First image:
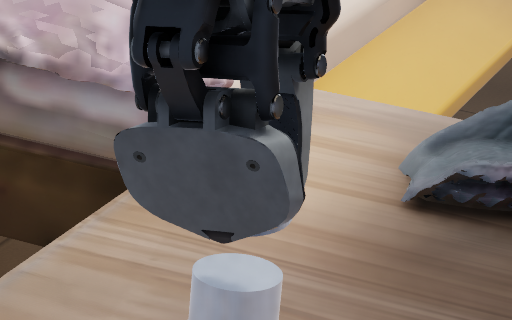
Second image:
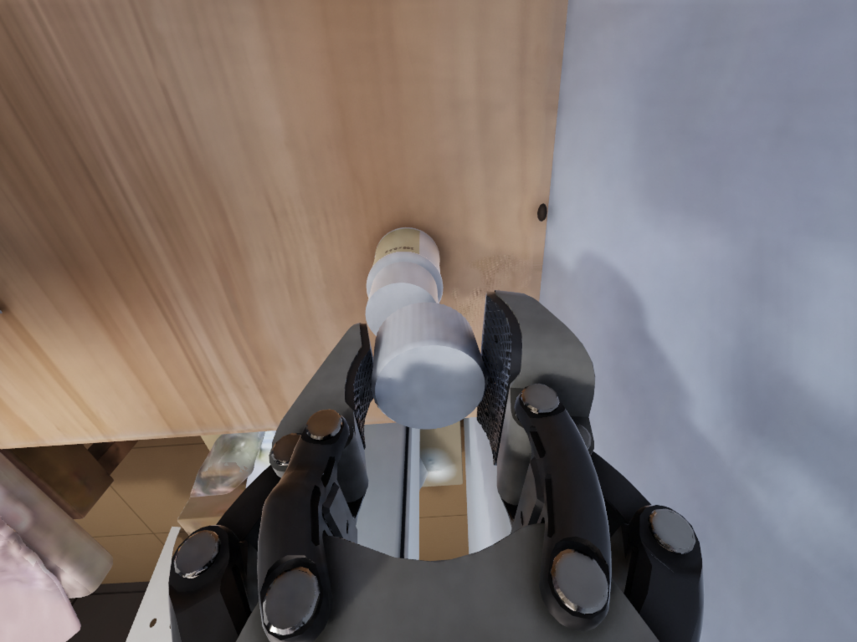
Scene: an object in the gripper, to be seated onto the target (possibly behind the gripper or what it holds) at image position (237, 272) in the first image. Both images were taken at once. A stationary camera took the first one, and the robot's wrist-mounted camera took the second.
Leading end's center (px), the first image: (239, 212)
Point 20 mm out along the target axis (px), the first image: (242, 219)
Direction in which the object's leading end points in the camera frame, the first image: [-0.07, 0.91, 0.41]
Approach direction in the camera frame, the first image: [-0.09, 0.93, 0.35]
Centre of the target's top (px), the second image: (402, 316)
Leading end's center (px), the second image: (425, 346)
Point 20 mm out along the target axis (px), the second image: (400, 342)
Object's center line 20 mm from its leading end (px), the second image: (429, 382)
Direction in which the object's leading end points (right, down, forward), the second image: [-0.08, -0.51, 0.85]
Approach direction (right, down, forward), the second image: [-0.02, -0.53, 0.85]
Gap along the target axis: 27 mm
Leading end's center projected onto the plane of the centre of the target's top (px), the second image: (424, 309)
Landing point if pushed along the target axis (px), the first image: (232, 283)

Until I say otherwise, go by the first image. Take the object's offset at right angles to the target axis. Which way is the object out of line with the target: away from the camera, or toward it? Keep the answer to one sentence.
It is out of line toward the camera.

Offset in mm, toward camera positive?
10 mm

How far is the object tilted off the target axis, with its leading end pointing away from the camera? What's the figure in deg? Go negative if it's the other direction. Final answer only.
4

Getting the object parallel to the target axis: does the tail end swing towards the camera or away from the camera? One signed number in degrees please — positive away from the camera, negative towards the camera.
4

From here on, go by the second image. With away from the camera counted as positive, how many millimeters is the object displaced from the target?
-4 mm
